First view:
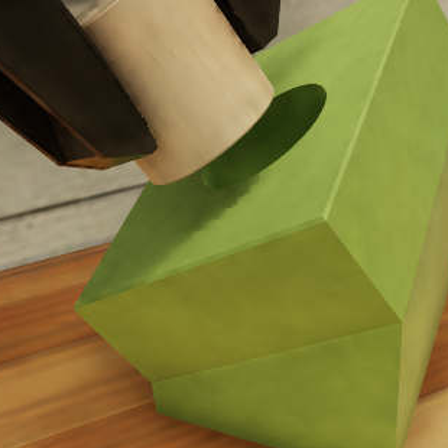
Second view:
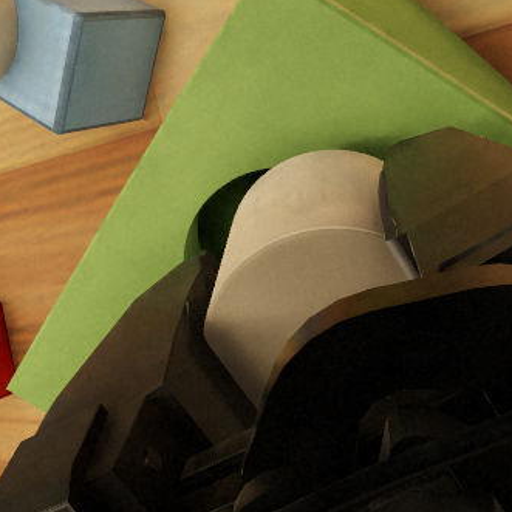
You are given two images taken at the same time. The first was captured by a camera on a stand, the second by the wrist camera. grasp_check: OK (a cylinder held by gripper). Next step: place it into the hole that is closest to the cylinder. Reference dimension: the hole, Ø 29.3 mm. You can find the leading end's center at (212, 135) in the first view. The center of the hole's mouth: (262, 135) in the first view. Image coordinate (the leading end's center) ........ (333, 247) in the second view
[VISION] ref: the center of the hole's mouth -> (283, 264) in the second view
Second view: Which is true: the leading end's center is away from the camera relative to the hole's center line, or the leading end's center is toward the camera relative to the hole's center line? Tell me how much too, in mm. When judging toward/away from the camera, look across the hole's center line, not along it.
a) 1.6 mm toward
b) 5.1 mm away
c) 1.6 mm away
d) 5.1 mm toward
d

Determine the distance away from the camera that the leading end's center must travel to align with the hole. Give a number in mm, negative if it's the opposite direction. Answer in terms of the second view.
5.1

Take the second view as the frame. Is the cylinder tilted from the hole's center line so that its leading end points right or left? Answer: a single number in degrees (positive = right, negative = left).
1

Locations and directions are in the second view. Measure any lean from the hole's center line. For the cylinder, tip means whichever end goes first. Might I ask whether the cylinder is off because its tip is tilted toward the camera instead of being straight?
Yes

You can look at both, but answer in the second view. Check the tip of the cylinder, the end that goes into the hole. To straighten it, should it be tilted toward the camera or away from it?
Away from it

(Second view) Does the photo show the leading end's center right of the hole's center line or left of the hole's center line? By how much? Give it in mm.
right, 7.1 mm

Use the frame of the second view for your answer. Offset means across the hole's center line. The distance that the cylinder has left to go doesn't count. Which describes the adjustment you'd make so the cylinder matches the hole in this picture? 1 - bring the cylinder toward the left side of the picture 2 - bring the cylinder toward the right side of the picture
1
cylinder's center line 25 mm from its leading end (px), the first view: (124, 18)
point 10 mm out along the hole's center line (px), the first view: (231, 94)
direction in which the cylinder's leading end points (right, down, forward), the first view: [0.56, 0.68, 0.47]
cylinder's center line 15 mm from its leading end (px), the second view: (334, 294)
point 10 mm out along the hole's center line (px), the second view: (281, 288)
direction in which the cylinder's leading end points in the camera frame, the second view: [0.01, -0.22, 0.98]
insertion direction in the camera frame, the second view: [-0.01, -0.15, 0.99]
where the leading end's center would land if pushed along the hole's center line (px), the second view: (332, 231)
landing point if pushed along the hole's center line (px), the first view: (236, 166)
